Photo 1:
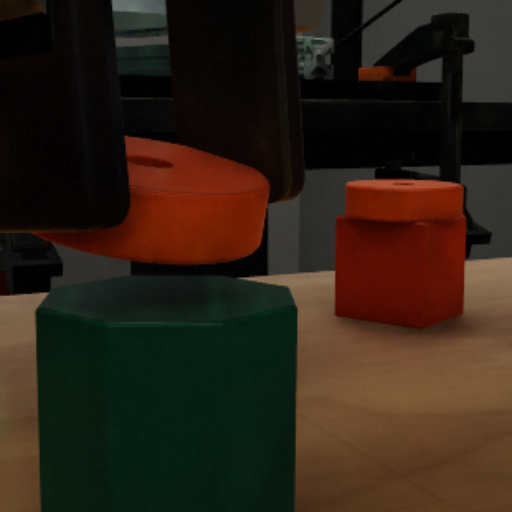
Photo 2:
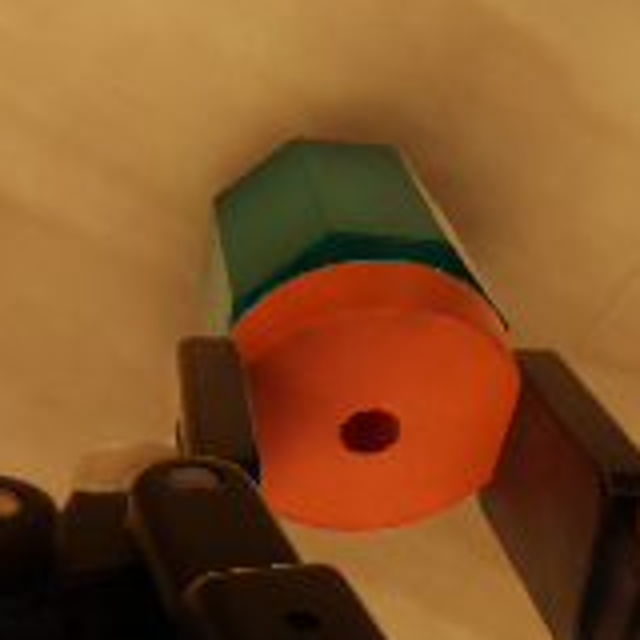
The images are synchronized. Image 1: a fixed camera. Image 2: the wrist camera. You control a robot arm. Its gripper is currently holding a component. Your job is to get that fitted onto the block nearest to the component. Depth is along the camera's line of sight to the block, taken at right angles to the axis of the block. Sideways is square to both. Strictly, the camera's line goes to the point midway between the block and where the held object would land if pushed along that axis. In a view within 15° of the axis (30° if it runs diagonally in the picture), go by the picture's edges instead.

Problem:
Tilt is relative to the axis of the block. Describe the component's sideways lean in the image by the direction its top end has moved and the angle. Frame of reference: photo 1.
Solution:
Right, 8°
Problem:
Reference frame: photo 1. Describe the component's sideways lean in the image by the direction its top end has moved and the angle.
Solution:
Right, 8°
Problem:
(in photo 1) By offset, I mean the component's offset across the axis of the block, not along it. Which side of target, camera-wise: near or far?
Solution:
Far.
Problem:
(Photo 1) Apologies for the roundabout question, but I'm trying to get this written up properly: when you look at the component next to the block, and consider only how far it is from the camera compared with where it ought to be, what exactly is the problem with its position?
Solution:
It's too far from the camera
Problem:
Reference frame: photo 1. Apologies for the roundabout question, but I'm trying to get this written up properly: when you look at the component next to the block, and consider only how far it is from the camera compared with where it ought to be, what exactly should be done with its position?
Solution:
Move it closer to the camera
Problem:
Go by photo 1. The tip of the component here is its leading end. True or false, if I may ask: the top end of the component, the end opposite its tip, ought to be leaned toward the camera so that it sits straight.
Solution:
False
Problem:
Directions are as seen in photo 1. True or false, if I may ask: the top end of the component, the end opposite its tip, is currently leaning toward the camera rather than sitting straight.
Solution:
True
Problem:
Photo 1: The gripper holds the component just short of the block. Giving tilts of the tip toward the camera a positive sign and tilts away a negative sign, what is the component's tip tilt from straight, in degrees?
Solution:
-8°
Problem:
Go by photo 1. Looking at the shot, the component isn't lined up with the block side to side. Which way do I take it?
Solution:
Right
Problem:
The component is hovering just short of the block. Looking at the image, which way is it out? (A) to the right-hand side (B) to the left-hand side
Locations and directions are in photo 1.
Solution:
B
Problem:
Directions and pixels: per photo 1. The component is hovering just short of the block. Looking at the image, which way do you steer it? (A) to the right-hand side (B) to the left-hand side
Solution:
A
